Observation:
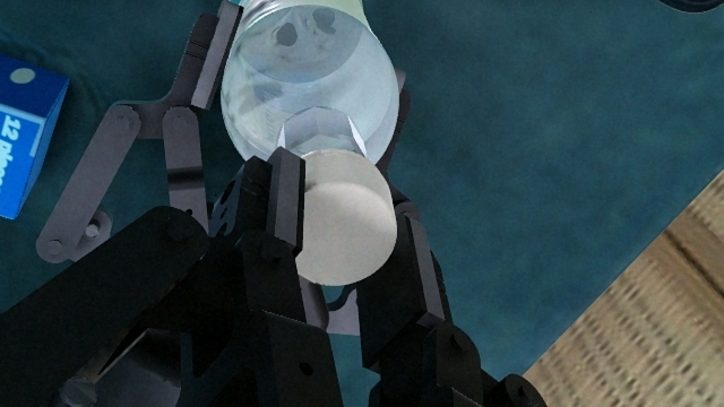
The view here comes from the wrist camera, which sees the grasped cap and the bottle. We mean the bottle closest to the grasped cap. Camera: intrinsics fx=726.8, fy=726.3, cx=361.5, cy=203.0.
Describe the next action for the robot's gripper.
Shift the grasped cap 0.3 cm to the near side. Then push it straight on.
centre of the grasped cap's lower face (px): (330, 198)
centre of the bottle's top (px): (323, 172)
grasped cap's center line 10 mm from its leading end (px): (333, 218)
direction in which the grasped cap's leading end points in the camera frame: [-0.11, -0.50, 0.86]
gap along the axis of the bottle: 0.9 cm
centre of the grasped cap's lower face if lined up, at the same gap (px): (326, 188)
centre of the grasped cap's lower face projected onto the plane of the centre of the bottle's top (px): (327, 181)
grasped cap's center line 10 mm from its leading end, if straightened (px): (334, 219)
